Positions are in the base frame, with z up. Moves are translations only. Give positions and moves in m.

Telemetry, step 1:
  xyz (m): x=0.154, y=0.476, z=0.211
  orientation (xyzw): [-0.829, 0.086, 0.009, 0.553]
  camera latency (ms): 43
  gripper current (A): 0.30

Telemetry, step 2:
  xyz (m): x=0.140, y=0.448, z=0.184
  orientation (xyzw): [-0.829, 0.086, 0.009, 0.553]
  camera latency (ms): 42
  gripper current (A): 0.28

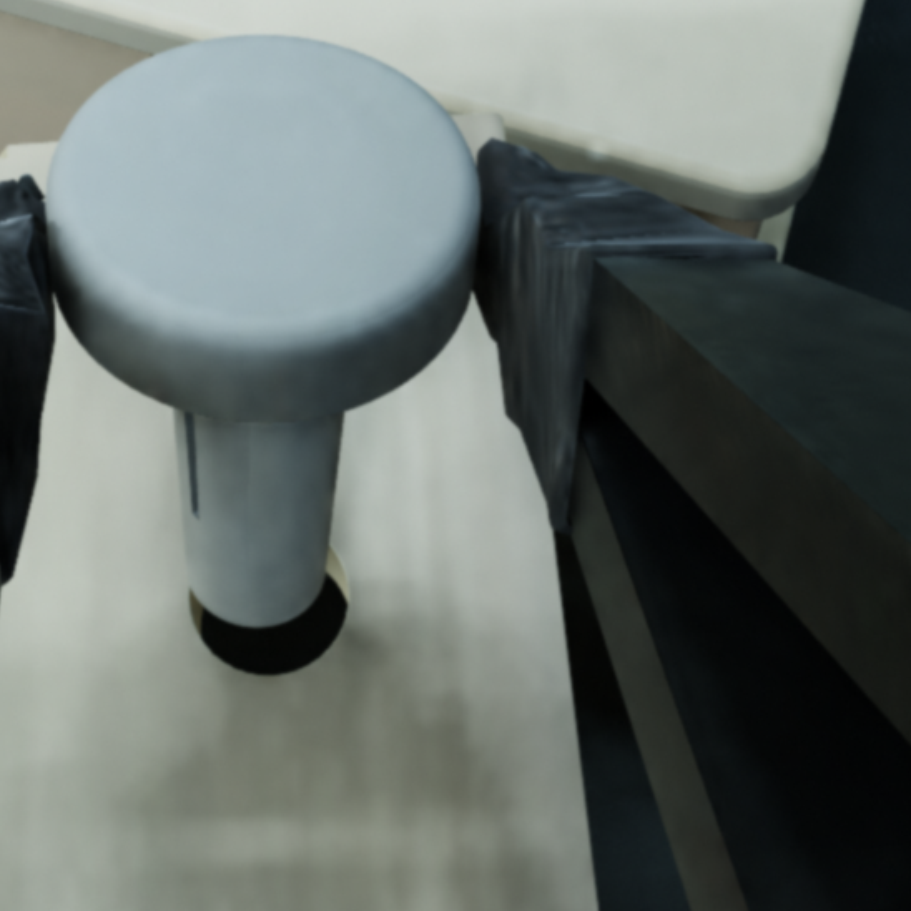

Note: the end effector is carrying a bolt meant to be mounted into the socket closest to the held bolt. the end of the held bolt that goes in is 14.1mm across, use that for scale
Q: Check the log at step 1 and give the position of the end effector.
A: x=0.154, y=0.476, z=0.211
